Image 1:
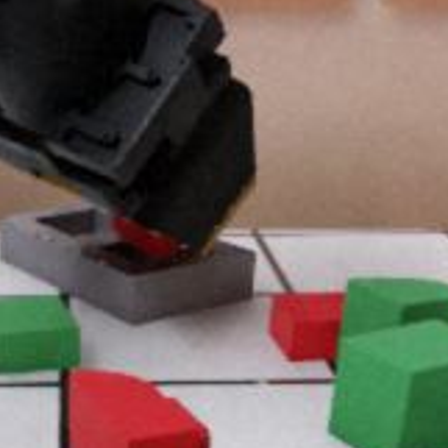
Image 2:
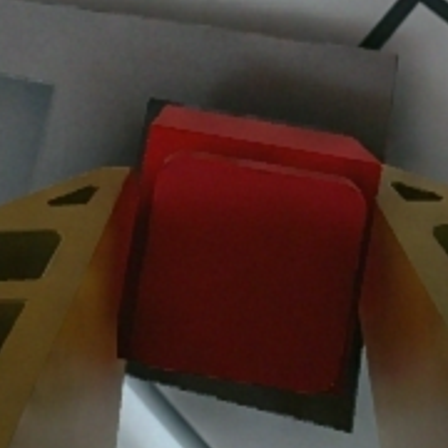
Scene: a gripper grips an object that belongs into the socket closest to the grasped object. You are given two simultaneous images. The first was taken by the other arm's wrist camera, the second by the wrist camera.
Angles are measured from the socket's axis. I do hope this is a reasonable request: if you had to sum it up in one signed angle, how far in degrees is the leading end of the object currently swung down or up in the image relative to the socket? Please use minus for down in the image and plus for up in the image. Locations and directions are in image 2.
+14°
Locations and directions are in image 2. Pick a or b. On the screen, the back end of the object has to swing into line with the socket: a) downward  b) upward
b
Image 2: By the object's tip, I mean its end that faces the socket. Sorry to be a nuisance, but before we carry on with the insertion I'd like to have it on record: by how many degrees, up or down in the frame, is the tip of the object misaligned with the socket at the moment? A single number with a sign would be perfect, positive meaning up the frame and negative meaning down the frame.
+14°
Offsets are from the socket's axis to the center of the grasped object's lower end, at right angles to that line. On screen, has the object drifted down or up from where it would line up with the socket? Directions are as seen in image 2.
Up
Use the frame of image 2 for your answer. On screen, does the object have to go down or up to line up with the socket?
Down
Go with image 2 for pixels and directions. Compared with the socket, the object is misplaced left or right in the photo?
Right
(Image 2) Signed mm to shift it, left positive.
4.1 mm
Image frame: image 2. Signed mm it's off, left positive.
-4.1 mm
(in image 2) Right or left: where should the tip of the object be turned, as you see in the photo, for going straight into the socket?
right
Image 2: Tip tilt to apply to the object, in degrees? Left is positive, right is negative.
-8°
